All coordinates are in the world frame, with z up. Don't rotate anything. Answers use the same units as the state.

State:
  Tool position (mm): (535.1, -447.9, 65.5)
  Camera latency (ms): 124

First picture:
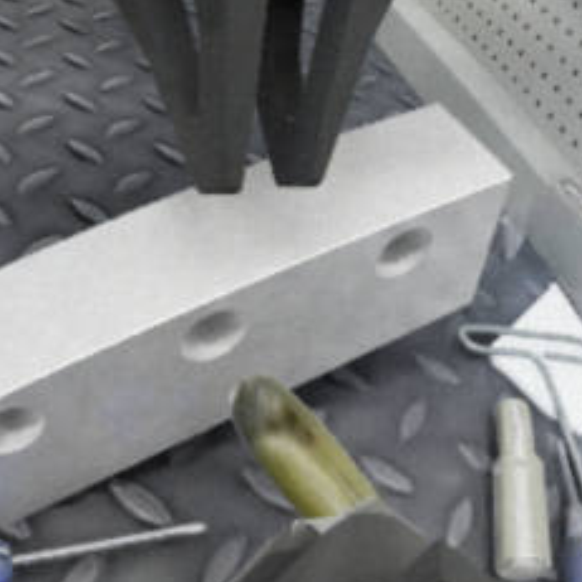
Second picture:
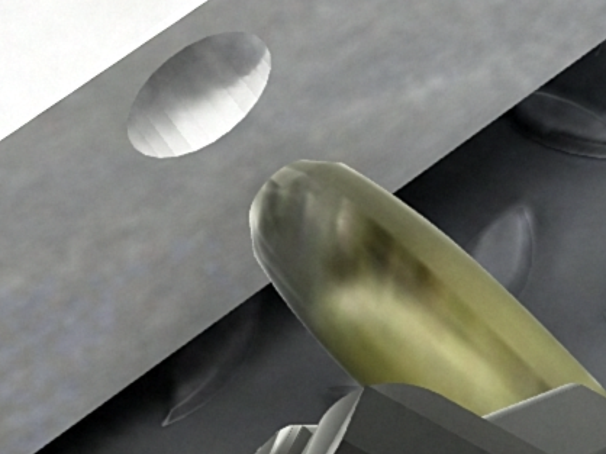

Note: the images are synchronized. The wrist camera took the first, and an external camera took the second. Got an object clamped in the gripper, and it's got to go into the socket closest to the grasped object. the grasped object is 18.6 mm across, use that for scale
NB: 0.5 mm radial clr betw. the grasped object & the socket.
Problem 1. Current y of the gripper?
-447.9 mm
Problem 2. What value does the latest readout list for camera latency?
124 ms
